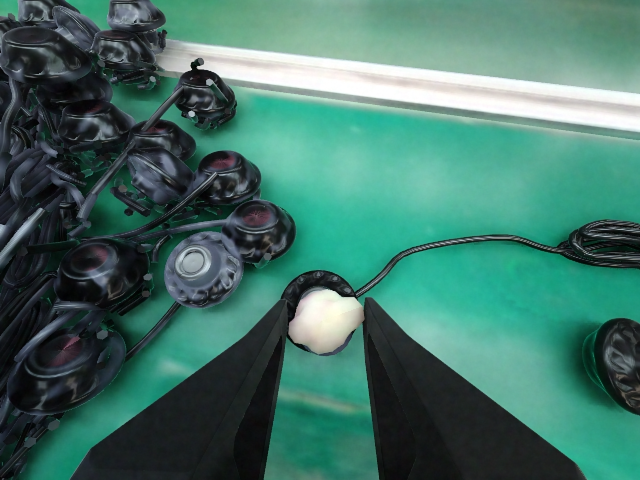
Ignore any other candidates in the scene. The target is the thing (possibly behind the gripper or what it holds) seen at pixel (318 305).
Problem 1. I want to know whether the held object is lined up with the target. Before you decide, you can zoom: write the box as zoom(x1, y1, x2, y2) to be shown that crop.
zoom(260, 250, 420, 410)
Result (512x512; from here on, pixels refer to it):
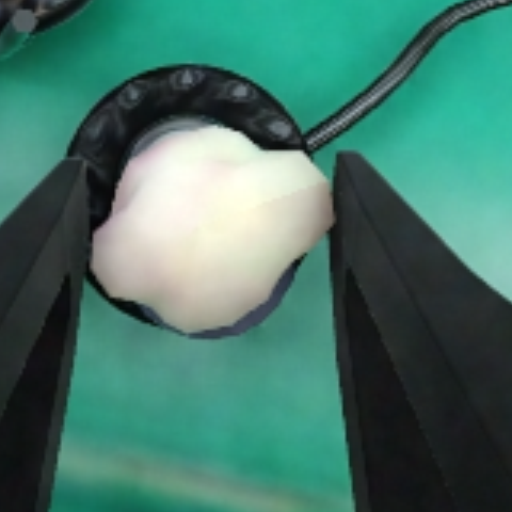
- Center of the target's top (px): [186, 179]
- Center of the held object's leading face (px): [207, 242]
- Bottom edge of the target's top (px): [185, 247]
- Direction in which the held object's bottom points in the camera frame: [0.02, 0.38, 0.93]

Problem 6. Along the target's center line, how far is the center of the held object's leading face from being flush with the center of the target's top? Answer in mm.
Hard to tell from nearly end-on: roughly 0 to 10 mm. A side view would settle it.
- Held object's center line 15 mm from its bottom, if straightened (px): [207, 233]
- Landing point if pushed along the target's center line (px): [207, 243]

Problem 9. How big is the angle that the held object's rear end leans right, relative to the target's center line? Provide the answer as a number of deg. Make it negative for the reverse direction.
-0.2

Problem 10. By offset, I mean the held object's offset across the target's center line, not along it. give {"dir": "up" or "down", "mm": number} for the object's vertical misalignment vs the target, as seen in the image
{"dir": "down", "mm": 8.8}

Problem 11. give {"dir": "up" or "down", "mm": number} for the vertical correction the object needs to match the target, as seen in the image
{"dir": "up", "mm": 8.8}

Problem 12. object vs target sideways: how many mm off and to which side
3.0 mm, right

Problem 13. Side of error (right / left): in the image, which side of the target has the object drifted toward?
Right
